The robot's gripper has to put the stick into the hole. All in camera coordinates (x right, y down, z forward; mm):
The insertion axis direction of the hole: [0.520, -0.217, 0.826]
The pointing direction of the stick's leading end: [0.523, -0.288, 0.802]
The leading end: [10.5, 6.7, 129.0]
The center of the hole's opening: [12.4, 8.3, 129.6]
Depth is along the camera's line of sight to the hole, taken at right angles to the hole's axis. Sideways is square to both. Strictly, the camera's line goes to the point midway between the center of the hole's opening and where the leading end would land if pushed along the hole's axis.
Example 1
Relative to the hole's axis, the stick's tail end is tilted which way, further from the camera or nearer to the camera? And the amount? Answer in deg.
3 degrees further
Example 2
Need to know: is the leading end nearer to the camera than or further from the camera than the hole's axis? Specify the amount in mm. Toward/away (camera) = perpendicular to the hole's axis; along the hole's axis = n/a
0.2 mm further
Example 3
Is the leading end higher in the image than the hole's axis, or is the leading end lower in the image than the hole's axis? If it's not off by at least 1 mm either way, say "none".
higher
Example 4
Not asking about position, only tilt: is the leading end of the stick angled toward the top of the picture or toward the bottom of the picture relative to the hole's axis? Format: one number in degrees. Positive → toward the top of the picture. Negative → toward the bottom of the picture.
3
